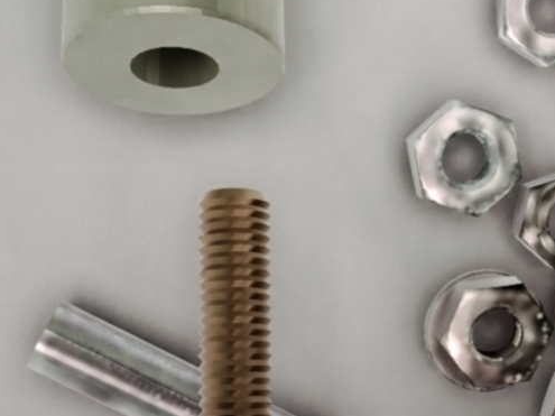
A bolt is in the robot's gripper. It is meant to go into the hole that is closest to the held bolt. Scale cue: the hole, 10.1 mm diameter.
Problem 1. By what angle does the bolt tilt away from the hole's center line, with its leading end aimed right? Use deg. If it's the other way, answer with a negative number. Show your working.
Leading end at [234, 194]
20 mm back along its center line: [235, 380]
If it were straight, that would be at [235, 376]
The difference has a component of 0.6 px right
At about 9.67 px/mm, that's 0.6 / 9.67 = 0.1 mm
Its rear end leans asin(0.1 / 20) = 0° that way
=> 0

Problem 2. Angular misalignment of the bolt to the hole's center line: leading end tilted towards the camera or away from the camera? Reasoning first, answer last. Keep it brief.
Leading end at [234, 194]
20 mm back along its center line: [235, 380]
If it were straight, that would be at [235, 376]
The difference has a component of 5.3 px away from the camera
At about 1.92 px/mm, that's 5.3 / 1.92 = 2.8 mm
Its rear end leans asin(2.8 / 20) = 8° that way, so its leading end points towards the camera
=> Towards

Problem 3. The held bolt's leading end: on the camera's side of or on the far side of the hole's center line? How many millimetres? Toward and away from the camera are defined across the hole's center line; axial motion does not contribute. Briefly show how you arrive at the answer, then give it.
Leading end at [234, 194], hole at [174, 68]
Gap along the axis ≈ 16.7 mm
Pushed straight in, it lands at [232, 55]
Its miss has a component of 14.1 px towards the camera
Scale that way ≈ 4.19 px/mm
Offset = 14.1 / 4.19 = 3.4 mm
=> Camera's side, 3.4 mm

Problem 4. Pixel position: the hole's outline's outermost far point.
[175, 88]

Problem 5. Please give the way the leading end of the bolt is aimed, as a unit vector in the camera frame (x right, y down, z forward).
[-0.03, -0.99, 0.15]

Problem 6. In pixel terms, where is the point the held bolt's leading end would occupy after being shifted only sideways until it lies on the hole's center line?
[173, 204]
